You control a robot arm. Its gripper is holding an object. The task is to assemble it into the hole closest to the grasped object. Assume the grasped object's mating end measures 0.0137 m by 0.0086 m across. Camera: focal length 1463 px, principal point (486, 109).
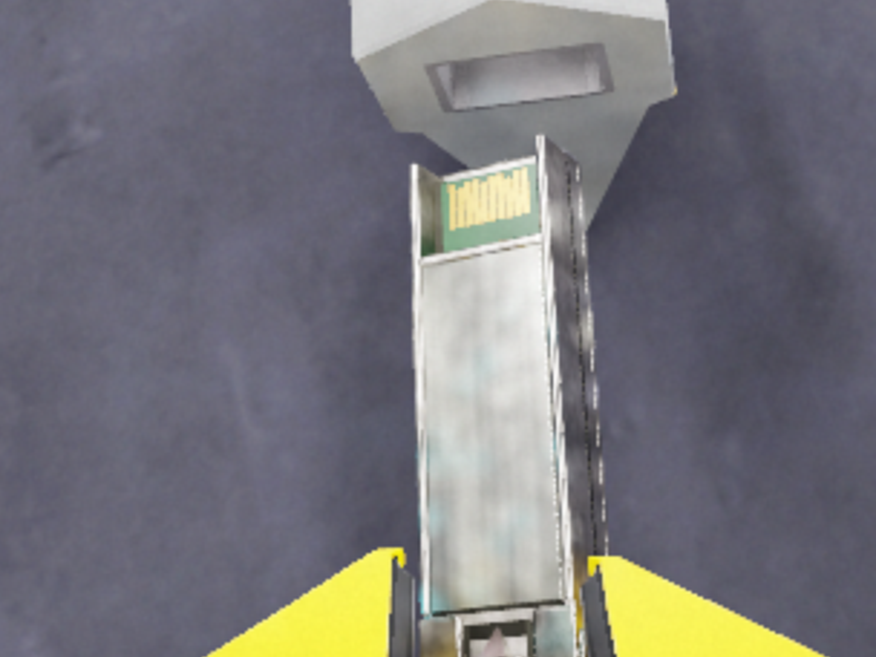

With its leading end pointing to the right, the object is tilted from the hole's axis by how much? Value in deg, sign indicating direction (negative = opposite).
+1
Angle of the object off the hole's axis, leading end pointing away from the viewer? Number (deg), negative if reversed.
0
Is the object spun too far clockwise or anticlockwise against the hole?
anticlockwise
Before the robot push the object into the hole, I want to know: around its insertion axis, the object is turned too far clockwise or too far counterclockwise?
Too far counterclockwise
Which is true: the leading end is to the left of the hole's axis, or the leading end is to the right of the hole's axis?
left
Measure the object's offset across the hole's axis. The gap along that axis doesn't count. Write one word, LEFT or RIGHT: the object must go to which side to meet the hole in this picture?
RIGHT
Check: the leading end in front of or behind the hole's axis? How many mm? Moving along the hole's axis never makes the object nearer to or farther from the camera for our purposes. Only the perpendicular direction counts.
in front, 1 mm
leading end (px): (494, 156)
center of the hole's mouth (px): (521, 79)
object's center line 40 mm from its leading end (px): (518, 617)
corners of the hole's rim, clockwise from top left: (433, 66), (594, 45), (604, 91), (453, 109)
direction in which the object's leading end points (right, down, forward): [-0.04, -0.91, 0.42]
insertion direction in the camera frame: [-0.06, -0.90, 0.42]
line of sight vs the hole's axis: 64°
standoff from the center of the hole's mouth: 8 mm
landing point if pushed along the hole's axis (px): (489, 77)
